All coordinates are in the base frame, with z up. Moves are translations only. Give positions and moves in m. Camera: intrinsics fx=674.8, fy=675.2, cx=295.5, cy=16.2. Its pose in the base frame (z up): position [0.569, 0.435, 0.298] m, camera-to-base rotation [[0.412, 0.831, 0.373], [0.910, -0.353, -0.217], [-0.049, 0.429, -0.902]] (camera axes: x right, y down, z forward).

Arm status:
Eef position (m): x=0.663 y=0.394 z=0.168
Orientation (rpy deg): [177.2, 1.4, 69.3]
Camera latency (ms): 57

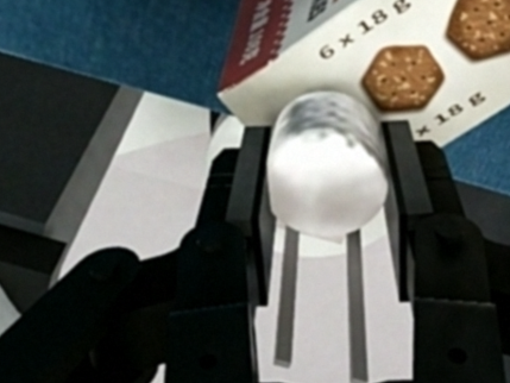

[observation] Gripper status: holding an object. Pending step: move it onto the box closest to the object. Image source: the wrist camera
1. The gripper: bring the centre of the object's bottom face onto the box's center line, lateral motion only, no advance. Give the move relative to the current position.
x=-0.001 y=0.015 z=0.000
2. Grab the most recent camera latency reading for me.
57 ms
